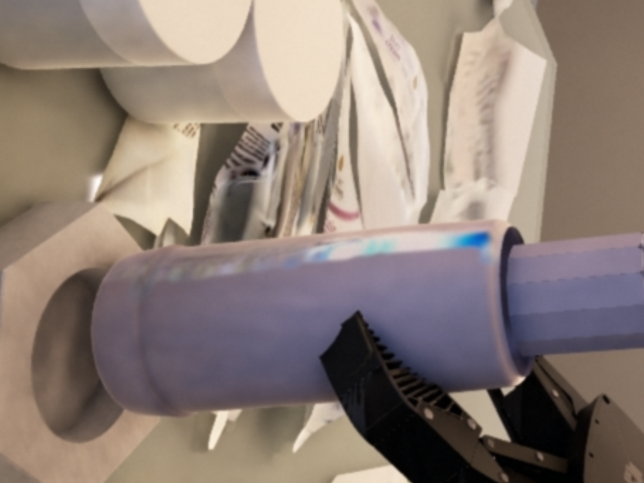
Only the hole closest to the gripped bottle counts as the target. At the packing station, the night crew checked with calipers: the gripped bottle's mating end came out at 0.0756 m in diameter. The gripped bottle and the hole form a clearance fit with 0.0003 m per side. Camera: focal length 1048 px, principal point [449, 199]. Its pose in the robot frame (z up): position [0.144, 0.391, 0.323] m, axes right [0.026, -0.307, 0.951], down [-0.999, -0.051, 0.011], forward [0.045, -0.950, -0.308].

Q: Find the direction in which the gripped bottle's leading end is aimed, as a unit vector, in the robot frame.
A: [-0.12, 0.02, -0.99]
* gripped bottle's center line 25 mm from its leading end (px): [184, 329]
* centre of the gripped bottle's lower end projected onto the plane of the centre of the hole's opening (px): [114, 332]
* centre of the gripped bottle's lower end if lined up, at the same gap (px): [112, 355]
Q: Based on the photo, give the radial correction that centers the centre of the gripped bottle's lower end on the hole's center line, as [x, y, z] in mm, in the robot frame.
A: [-8.4, 16.5, 0.0]
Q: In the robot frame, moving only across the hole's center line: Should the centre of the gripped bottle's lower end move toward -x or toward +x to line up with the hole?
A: -x
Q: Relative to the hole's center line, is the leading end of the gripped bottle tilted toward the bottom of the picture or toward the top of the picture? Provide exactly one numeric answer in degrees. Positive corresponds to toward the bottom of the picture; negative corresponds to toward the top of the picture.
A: +7
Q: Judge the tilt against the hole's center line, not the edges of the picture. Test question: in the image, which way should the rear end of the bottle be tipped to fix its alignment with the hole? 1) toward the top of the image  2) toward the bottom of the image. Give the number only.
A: 2
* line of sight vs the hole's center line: 54 deg
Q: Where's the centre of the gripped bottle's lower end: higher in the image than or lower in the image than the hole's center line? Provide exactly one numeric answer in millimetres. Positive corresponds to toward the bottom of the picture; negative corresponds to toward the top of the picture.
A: -10.2
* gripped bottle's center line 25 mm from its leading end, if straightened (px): [183, 336]
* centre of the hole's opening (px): [90, 354]
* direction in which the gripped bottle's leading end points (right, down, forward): [-0.95, 0.11, 0.29]
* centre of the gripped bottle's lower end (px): [135, 333]
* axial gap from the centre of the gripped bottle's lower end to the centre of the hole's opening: 11.1 mm
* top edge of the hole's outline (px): [100, 268]
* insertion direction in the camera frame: [-0.95, -0.01, 0.31]
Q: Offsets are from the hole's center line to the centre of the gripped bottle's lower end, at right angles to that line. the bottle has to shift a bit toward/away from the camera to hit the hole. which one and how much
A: toward, 15.4 mm
